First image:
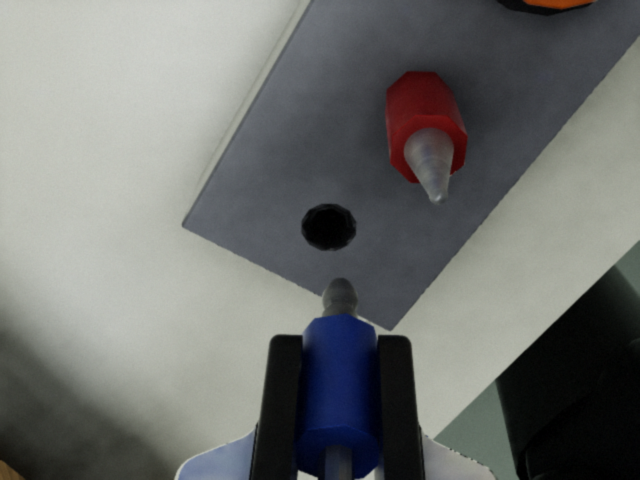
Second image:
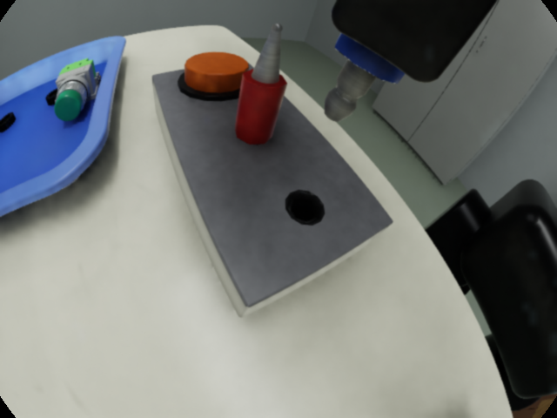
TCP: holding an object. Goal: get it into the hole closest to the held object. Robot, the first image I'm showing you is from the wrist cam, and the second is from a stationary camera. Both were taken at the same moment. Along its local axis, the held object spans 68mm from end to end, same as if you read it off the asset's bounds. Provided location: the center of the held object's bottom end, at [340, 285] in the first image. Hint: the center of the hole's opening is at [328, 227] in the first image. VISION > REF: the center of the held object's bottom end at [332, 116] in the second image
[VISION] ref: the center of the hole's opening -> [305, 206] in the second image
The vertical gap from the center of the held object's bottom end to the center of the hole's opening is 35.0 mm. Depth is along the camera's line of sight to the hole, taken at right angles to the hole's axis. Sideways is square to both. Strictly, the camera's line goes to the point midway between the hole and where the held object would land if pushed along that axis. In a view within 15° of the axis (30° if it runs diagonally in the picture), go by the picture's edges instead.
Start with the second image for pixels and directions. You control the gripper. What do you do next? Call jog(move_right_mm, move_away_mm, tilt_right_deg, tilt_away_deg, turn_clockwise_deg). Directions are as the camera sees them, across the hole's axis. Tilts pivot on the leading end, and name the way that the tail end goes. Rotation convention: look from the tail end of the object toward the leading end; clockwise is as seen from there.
jog(5.5, -3.8, -6, 0, 0)
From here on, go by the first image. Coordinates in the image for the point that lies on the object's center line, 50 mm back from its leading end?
[336, 474]
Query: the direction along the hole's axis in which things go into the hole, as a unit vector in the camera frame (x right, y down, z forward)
[0.03, -0.53, 0.85]
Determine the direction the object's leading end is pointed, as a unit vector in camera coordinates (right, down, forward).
[0.04, -0.61, 0.79]
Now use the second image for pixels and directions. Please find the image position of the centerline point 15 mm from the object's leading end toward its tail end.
[360, 71]
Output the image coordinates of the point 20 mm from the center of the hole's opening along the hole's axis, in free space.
[326, 170]
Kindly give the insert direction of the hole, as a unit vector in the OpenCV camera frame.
[-0.23, 0.54, 0.81]
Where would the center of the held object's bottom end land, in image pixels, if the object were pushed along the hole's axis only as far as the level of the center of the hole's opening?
[295, 192]
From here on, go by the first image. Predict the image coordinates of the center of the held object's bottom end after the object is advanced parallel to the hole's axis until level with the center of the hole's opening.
[341, 209]
